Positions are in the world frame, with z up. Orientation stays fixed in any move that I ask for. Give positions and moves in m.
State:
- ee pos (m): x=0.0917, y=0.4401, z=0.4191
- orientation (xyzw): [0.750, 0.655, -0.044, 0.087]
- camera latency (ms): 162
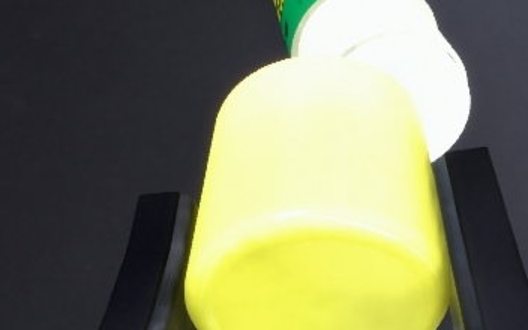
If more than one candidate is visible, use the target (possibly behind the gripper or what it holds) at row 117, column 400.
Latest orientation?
[0.750, 0.655, -0.044, 0.087]
